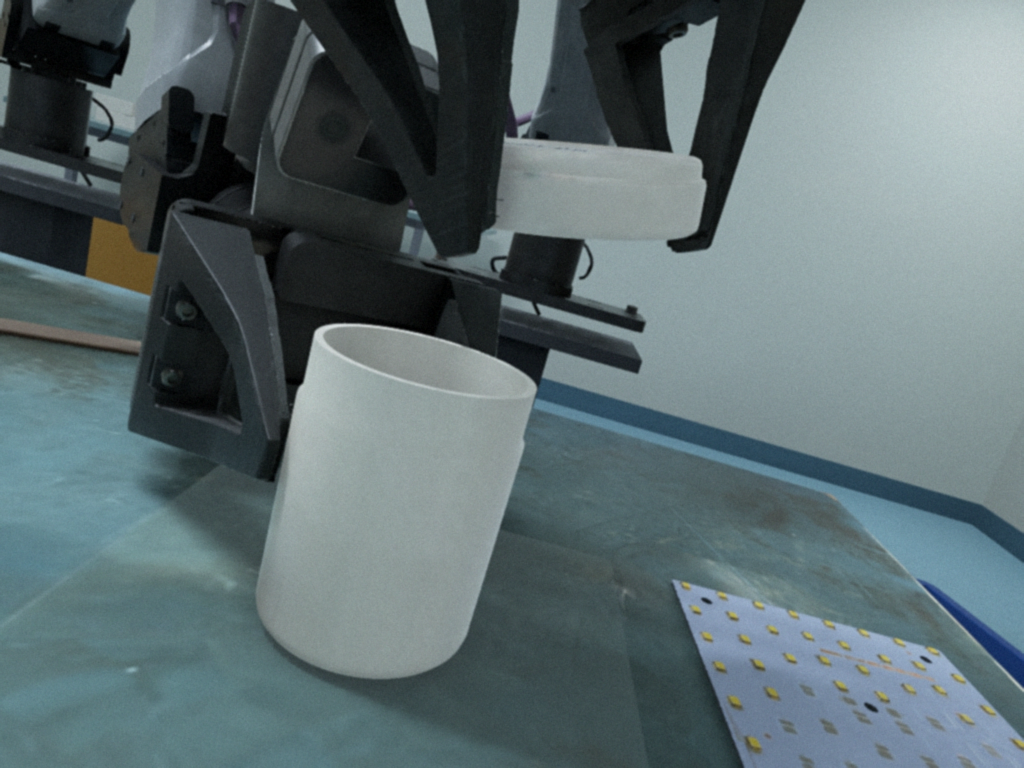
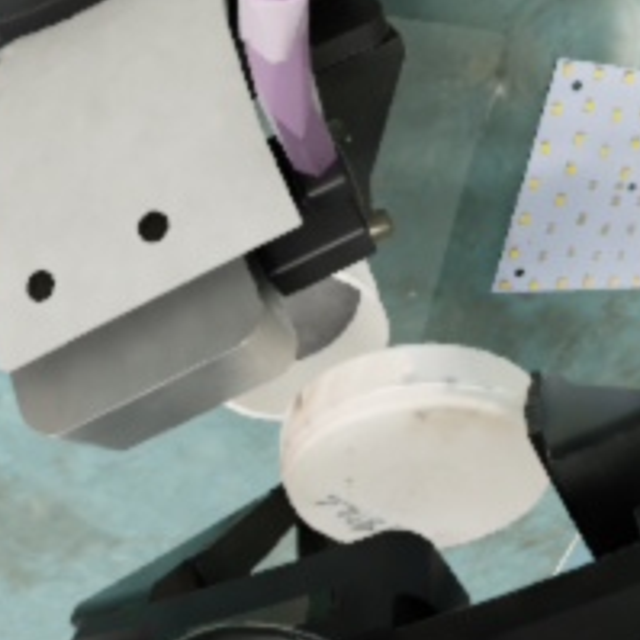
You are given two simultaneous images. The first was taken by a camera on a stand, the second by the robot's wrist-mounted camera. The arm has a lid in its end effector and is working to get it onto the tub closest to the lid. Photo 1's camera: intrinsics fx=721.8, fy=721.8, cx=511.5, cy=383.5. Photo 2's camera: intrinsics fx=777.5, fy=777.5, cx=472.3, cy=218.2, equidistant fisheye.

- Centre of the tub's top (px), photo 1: (428, 358)
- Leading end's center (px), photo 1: (560, 217)
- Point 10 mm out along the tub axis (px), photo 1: (438, 317)
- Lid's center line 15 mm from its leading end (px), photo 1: (567, 149)
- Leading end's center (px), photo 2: (415, 433)
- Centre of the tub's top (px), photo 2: (293, 349)
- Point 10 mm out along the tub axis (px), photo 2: (300, 373)
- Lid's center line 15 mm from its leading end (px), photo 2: (422, 485)
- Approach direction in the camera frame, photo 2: [-0.36, -0.51, 0.78]
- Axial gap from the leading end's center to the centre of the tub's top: 39.4 mm
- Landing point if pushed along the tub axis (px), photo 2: (370, 330)
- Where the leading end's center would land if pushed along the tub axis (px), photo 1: (514, 376)
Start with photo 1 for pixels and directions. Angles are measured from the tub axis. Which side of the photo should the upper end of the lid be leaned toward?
The right.
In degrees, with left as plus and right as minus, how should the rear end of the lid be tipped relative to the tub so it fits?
-11°
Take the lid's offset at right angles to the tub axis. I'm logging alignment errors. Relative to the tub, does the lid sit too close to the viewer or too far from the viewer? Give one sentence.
It sits too far from the viewer.
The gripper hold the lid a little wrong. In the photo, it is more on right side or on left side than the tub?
Right side
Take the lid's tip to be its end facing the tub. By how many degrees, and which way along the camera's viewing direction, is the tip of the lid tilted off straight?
7° away from the camera
